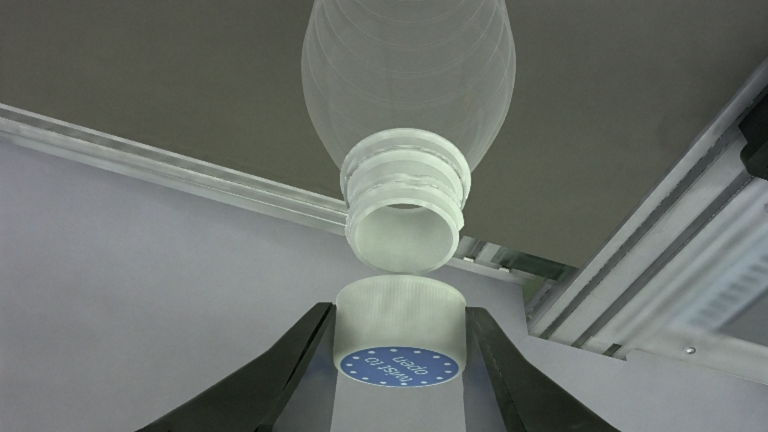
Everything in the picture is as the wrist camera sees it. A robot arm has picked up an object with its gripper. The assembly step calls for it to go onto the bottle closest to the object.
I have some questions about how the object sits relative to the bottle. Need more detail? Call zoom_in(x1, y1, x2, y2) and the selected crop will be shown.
zoom_in(230, 140, 520, 430)
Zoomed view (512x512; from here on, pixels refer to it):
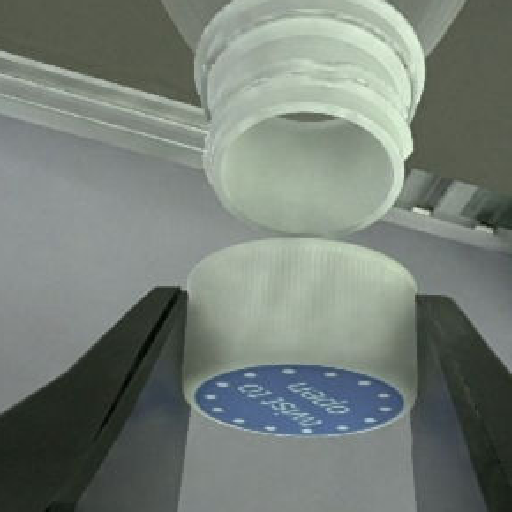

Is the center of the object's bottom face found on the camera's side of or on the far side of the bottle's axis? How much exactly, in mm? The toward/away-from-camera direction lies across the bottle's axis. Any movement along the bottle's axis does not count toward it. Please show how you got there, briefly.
Leading end at (301, 289), bottle at (306, 177)
Gap along the axis ≈ 6.2 mm
Pushed straight on, it lands at (302, 253)
Its miss has a component of 76.6 px away from the camera
Scale that way ≈ 5.1 px/mm
Offset = 76.6 / 5.1 = 15.0 mm
Final answer: far side, 15.0 mm

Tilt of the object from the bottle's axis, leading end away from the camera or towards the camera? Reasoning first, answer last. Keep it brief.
If it were straight, the object would be seen about 51° from end-on
It's seen about 65° from end-on
Its rear end leans 65 - 51 = 14° away from the camera, so its leading end points towards the camera
Final answer: towards

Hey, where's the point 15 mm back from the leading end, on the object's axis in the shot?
(298, 399)

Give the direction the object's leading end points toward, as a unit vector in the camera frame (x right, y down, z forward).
[0.04, -0.84, 0.54]

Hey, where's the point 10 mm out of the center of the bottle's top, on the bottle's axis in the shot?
(304, 236)

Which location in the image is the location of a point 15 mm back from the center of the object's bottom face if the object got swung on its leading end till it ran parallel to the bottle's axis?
(298, 385)

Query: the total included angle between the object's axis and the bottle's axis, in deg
14 degrees
